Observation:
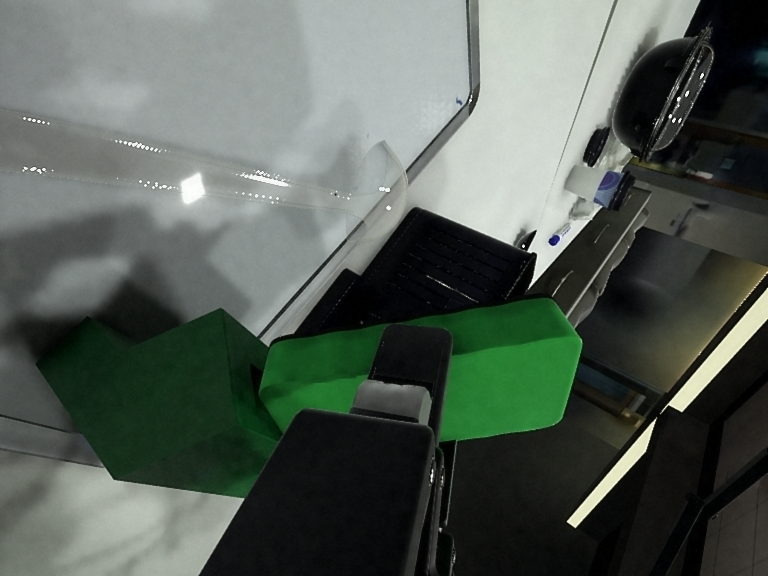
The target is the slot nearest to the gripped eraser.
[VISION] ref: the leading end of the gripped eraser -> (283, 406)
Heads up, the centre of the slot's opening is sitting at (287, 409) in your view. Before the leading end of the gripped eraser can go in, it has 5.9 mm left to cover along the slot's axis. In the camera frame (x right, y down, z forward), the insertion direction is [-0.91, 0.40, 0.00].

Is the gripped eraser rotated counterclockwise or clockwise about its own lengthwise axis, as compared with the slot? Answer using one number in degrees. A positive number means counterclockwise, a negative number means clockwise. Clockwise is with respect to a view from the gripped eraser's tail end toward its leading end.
-15
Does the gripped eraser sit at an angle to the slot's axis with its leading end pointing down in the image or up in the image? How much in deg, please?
14° up
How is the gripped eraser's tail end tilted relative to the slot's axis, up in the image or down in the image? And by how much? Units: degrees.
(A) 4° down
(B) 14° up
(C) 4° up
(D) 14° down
D
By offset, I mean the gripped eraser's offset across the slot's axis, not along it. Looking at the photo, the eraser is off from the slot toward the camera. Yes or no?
Yes
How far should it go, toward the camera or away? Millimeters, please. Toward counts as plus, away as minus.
-19.4 mm
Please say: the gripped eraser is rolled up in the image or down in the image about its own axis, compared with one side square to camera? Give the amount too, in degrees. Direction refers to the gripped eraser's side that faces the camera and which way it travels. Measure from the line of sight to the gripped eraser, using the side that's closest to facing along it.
34° up
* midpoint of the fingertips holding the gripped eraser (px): (426, 376)
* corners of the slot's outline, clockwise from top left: (248, 361), (307, 403), (318, 448), (257, 418)
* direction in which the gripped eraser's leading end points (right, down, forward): [-0.98, 0.17, 0.04]
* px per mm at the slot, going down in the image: 2.4
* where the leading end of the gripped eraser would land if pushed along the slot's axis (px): (269, 413)
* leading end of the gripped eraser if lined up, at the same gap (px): (299, 403)
